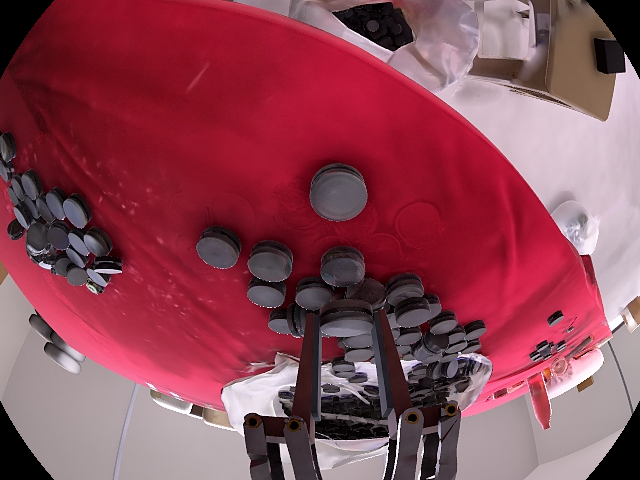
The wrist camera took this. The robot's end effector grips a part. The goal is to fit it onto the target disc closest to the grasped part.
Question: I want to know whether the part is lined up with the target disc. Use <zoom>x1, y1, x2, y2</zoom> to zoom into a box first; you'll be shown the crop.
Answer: <zoom>250, 200, 400, 350</zoom>
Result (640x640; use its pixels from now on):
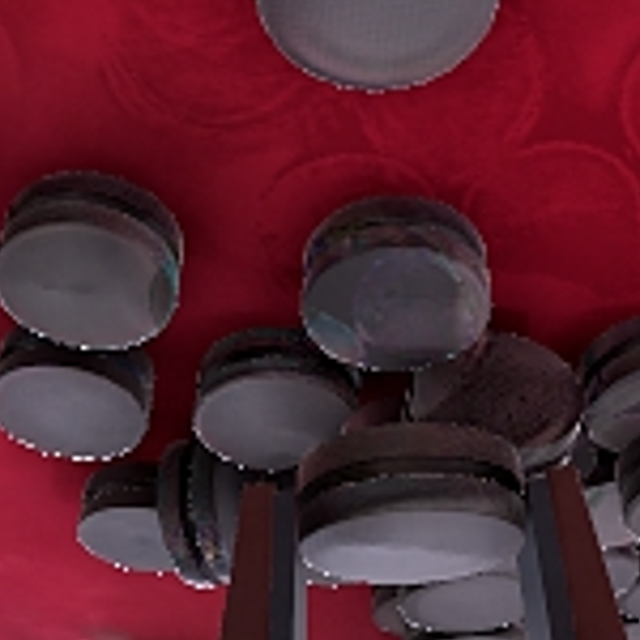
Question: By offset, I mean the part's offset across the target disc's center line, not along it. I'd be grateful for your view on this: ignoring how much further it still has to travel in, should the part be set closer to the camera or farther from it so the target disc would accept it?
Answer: farther
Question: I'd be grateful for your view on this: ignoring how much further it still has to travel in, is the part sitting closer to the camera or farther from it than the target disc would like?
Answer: closer
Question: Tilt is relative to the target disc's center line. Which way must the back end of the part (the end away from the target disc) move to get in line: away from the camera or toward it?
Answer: Toward it
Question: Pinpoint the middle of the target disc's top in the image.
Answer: (397, 313)
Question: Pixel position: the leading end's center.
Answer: (408, 469)
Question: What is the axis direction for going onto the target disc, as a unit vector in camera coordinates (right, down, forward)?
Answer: [0.03, -0.66, 0.75]
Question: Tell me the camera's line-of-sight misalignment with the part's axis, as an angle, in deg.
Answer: 67
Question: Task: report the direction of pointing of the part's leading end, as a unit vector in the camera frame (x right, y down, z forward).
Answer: [0.00, -0.77, 0.64]
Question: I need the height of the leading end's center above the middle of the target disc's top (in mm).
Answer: 35.3
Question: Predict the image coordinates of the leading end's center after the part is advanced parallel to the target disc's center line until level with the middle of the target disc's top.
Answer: (399, 294)
